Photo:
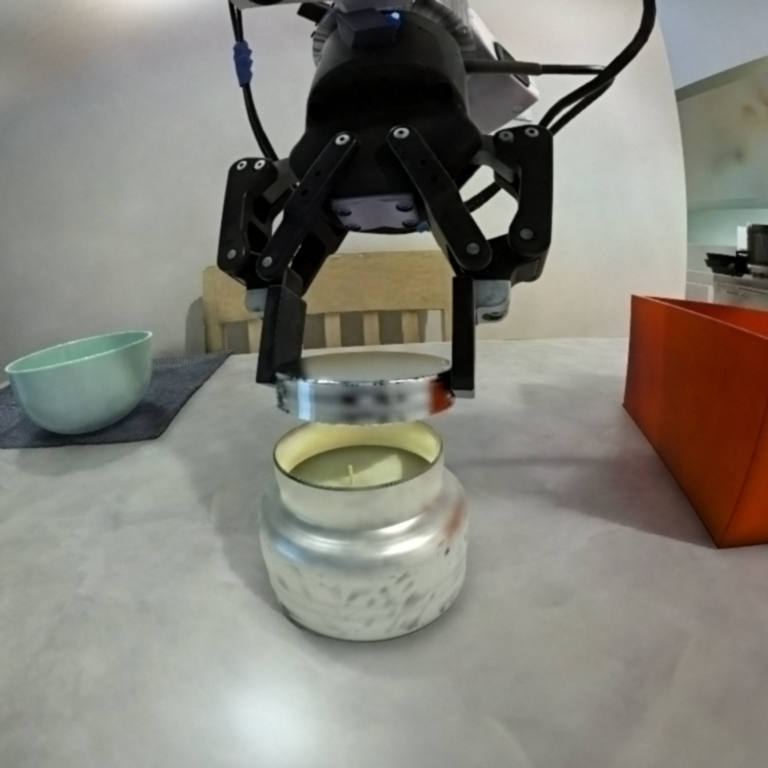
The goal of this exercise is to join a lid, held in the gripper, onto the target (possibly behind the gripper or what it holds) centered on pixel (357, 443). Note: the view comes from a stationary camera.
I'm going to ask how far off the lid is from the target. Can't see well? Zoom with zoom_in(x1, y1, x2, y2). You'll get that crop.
zoom_in(240, 250, 580, 590)
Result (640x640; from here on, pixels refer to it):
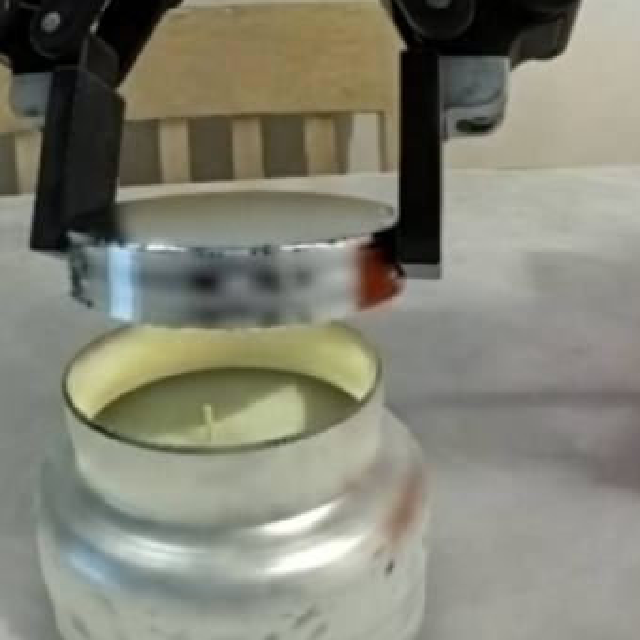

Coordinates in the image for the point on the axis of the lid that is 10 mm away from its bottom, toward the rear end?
[235, 227]

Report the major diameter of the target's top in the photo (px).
323 px

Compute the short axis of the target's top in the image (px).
144 px

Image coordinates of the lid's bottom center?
[237, 279]

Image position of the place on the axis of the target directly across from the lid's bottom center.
[217, 299]

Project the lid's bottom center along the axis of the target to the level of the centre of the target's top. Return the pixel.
[240, 341]

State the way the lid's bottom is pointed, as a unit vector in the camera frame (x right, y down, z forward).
[0.02, 0.98, 0.21]

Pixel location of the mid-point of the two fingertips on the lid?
[227, 289]

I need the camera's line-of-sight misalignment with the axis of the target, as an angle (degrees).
64.1°

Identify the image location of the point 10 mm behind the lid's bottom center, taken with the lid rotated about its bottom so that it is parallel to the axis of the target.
[234, 229]

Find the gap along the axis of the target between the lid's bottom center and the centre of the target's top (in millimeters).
12.8 mm

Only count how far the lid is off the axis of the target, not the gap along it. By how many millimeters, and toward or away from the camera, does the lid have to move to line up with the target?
10.0 mm toward the camera.

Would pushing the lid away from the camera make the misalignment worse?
Yes

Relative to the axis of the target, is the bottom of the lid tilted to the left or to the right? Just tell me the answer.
left

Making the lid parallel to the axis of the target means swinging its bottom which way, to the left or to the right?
right

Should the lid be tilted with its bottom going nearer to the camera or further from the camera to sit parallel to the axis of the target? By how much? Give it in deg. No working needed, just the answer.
further, 5.1°

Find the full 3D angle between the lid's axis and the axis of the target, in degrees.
5.4°
